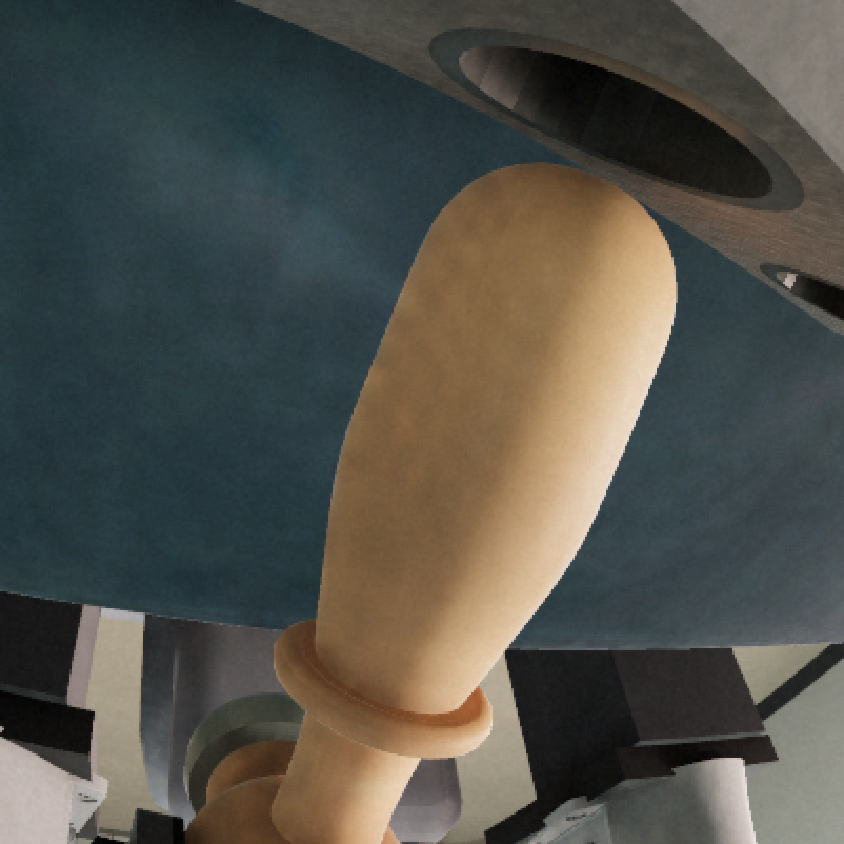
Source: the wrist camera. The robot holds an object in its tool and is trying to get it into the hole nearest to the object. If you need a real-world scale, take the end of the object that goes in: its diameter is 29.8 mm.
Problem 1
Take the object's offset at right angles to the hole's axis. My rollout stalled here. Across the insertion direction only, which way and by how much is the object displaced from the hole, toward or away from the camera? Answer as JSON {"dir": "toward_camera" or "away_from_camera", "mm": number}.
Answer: {"dir": "away_from_camera", "mm": 18.7}

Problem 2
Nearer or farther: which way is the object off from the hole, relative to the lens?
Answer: Farther

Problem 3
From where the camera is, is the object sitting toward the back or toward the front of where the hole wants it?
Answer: back

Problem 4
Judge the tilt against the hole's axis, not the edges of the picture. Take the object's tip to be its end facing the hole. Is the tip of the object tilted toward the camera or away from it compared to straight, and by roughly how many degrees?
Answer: Away from the camera, 12.0°

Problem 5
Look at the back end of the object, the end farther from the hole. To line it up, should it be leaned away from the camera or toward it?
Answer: Away
